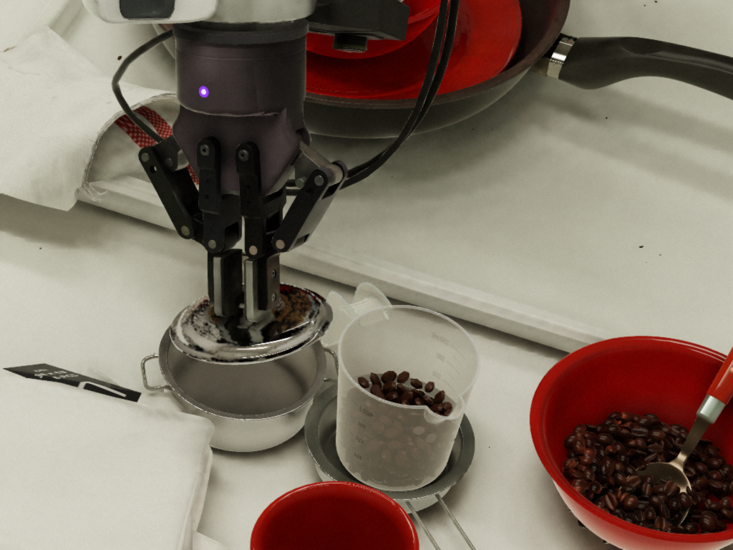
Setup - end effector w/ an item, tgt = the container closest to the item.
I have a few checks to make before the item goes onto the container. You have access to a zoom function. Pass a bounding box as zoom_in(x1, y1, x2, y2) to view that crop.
zoom_in(80, 230, 400, 550)
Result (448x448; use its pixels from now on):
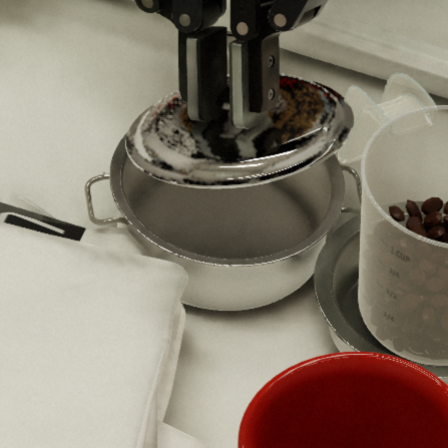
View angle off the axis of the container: 45°
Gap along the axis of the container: 21 mm
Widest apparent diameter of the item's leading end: 229 px
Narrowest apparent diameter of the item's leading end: 107 px

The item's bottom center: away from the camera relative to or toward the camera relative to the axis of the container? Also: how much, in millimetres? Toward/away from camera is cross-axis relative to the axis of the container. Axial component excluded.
Away, 9 mm

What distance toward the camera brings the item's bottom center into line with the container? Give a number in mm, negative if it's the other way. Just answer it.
9

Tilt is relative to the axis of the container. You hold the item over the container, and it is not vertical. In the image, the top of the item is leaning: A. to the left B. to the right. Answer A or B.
A

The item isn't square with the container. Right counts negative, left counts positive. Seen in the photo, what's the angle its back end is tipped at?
13°
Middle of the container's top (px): (227, 180)
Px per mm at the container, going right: 2.4

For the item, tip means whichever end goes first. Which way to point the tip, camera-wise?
Away from the camera.
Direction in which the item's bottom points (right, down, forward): [0.10, 0.88, 0.46]
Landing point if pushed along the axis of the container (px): (235, 166)
